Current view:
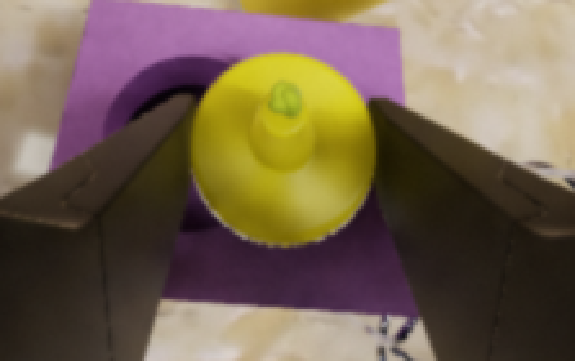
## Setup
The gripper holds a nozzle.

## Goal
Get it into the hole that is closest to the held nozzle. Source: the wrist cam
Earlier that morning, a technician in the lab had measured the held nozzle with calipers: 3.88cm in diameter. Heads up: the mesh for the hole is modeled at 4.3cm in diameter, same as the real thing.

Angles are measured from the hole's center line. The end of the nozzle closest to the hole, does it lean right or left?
It leans right.
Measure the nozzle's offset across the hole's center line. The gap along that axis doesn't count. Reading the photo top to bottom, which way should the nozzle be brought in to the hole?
Toward the top
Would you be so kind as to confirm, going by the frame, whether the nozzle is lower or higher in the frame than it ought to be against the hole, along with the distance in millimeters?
Lower, 5.4 mm
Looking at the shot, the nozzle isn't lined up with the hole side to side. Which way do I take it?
Left
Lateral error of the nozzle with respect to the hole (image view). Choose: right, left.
Right
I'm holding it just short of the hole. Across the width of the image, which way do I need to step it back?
To the left.
